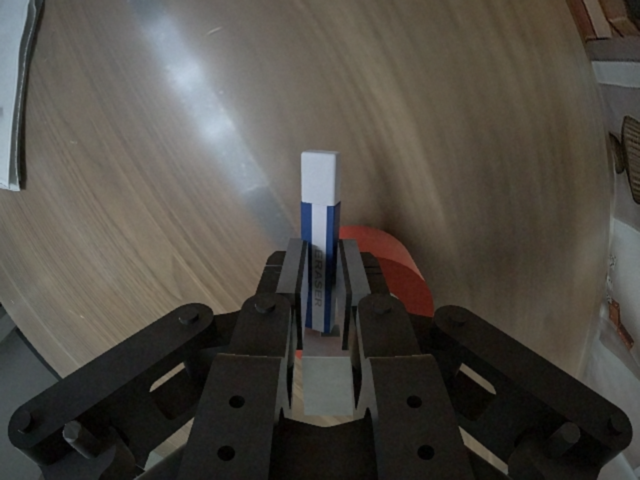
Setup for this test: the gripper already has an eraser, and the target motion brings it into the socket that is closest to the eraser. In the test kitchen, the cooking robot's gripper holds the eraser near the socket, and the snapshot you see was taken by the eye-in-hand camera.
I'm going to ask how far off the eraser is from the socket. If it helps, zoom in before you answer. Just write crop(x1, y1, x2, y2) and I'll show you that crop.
crop(260, 240, 380, 360)
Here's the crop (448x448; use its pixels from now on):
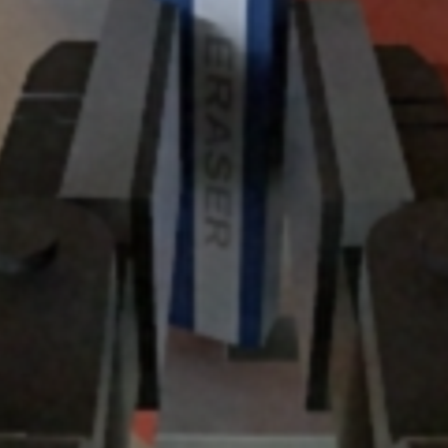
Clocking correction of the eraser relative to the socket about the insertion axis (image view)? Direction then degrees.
CCW 21 deg
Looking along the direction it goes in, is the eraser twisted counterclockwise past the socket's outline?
No.
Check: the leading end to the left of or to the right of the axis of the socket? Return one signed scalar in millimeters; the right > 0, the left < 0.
-7
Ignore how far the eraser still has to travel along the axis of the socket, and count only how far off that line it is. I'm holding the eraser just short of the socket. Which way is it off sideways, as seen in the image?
Left.
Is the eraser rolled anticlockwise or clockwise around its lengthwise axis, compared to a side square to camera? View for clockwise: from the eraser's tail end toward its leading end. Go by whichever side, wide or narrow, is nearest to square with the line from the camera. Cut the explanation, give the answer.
Clockwise
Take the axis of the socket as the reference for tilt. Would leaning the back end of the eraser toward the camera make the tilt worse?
Yes
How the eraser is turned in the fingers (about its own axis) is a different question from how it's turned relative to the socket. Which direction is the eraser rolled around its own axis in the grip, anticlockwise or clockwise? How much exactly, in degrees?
Clockwise, 22 degrees
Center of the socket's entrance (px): [280, 337]
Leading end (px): [220, 319]
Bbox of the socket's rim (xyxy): [224, 315, 337, 361]
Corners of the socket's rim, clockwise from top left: [225, 315], [332, 315], [337, 361], [224, 360]
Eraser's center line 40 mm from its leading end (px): [224, 25]
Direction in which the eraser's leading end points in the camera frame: [-0.01, 0.89, 0.45]
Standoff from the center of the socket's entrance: 3 mm
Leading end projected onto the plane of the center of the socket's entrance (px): [220, 335]
